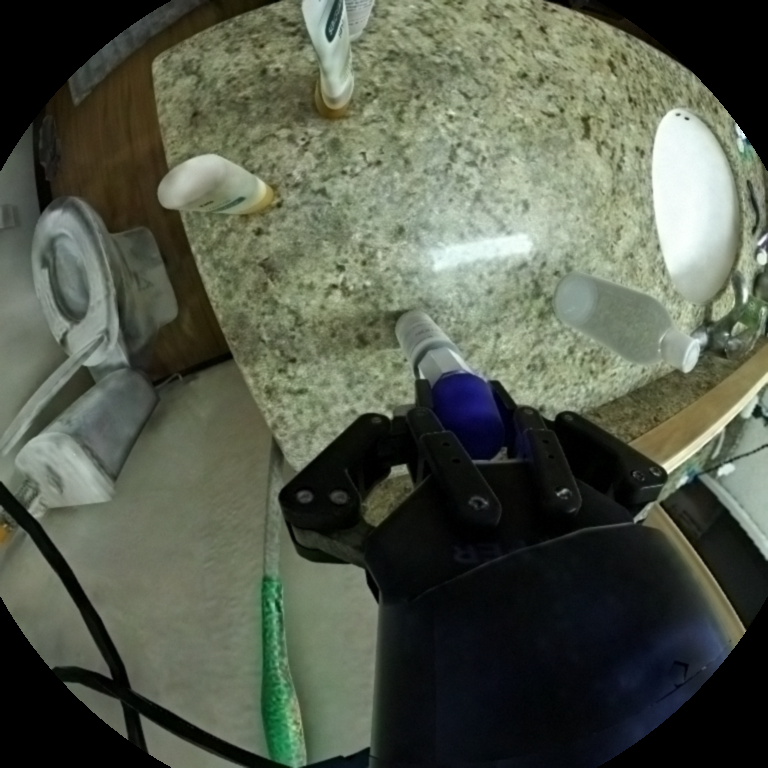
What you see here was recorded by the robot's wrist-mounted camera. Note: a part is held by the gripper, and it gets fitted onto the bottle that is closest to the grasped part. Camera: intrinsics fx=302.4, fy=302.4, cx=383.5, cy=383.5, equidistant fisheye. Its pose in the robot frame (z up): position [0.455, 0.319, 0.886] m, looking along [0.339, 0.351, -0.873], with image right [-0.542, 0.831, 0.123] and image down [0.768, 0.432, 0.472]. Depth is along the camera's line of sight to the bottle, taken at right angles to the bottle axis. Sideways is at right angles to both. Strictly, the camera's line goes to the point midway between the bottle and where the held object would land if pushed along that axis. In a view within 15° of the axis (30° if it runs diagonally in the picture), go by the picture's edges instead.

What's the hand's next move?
Tilt the part's back end 11° right, pivoting on its leading end. Move the part 1.9 mm farther from the camera. Then guide it straight on.
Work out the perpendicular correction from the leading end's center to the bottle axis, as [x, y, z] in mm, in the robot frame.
[0.0, 2.0, 0.0]
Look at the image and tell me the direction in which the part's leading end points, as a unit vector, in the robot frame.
[-0.18, 0.09, -0.98]
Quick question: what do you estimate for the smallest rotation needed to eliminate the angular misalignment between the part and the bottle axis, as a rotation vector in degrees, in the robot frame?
[-5, -10, 0]
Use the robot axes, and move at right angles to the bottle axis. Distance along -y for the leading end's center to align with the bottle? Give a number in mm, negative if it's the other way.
-2.0
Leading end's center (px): (459, 401)
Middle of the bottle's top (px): (455, 392)
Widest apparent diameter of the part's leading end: 66 px
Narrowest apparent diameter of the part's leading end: 52 px
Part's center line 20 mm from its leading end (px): (465, 426)
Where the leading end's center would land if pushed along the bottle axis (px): (452, 390)
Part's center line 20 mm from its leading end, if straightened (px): (472, 422)
